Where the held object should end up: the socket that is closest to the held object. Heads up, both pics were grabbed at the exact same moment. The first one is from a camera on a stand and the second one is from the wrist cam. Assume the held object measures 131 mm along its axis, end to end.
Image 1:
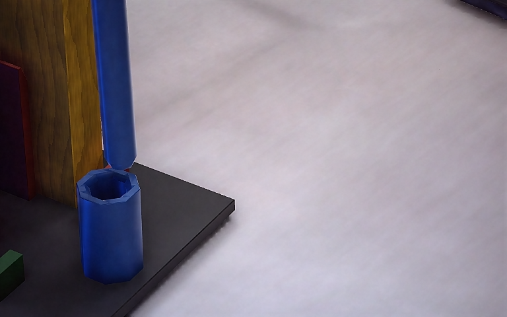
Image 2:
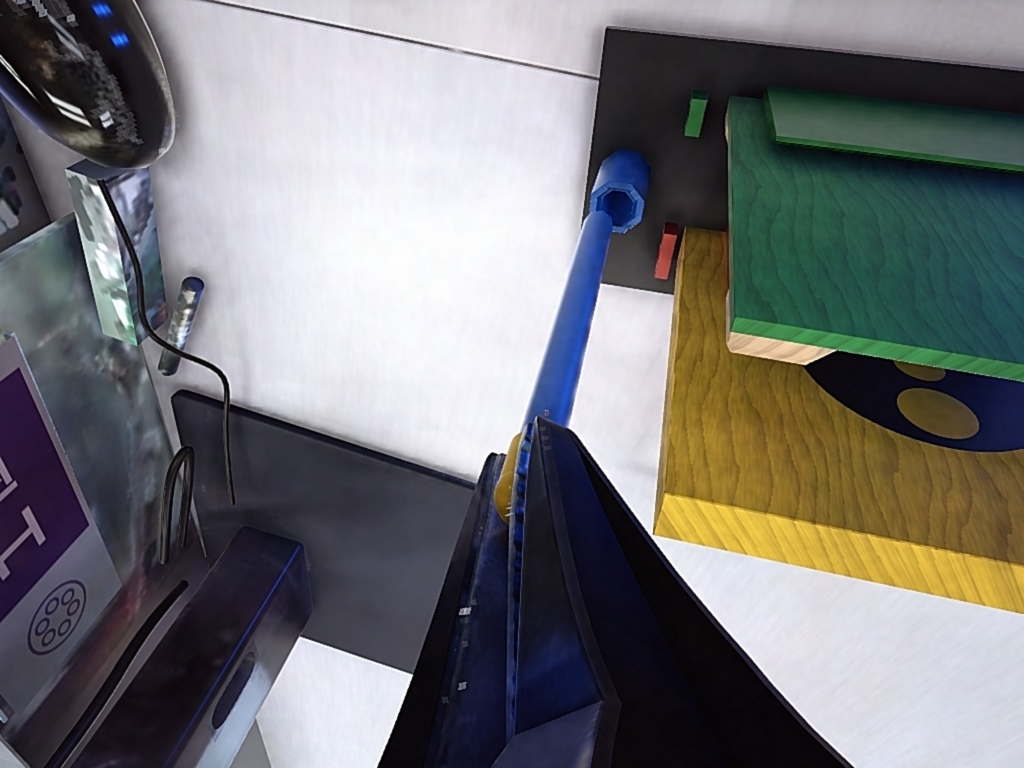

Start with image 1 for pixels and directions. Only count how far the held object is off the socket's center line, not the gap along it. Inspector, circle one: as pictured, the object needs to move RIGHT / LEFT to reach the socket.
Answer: Left

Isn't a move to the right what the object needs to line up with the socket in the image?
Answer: No

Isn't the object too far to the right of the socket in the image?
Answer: Yes

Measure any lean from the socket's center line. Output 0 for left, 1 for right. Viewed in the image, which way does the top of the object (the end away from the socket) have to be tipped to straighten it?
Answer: 1

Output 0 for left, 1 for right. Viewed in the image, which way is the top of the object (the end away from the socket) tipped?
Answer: 0

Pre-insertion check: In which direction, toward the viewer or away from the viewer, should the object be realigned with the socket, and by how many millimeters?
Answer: Away from the viewer, 1.6 mm

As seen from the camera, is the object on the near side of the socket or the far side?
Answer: near

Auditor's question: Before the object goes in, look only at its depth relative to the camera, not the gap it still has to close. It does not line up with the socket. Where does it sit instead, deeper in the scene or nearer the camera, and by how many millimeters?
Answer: Nearer the camera, 1.6 mm
